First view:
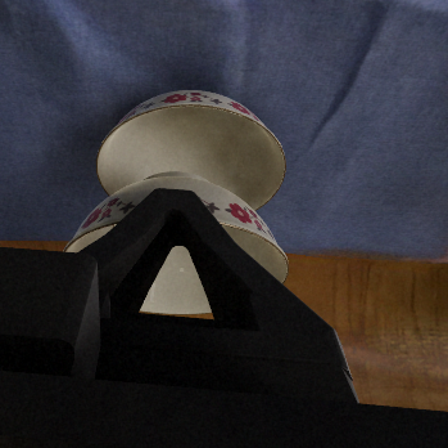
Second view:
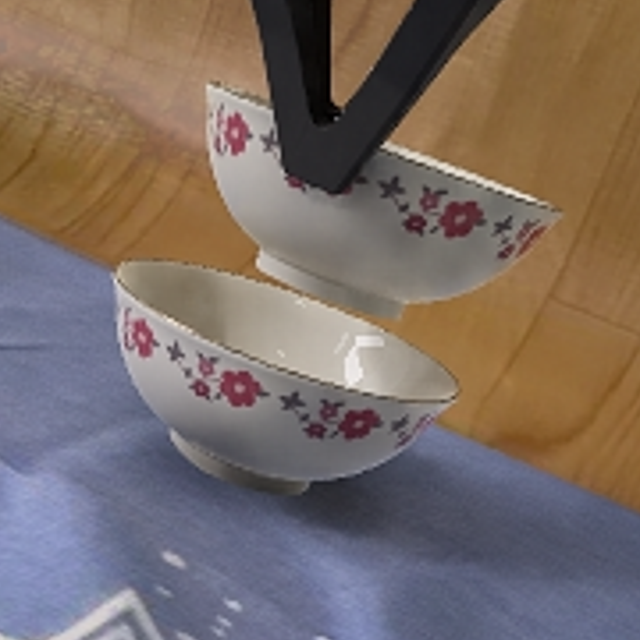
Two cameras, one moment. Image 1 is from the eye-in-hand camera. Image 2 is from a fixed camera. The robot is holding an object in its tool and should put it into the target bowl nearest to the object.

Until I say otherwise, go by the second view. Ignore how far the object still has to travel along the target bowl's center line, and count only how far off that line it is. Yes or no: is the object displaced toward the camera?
Yes
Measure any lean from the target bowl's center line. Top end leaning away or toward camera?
away
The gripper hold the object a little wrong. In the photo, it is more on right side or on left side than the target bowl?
Right side
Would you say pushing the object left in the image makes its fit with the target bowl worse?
No
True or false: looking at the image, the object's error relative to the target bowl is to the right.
True
